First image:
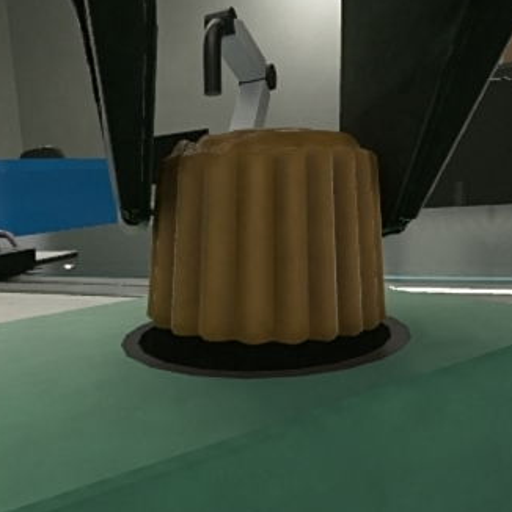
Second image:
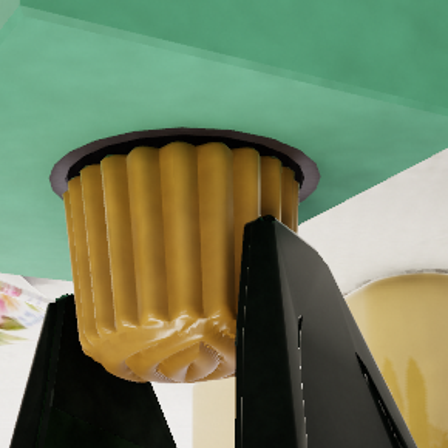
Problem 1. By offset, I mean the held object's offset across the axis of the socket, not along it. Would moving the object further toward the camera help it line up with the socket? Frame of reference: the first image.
Yes
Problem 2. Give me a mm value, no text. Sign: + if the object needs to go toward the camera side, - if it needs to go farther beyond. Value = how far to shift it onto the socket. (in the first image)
2.2
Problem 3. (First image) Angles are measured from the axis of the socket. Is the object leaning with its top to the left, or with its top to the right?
Top to the right
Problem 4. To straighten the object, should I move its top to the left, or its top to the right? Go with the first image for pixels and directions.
Top to the left
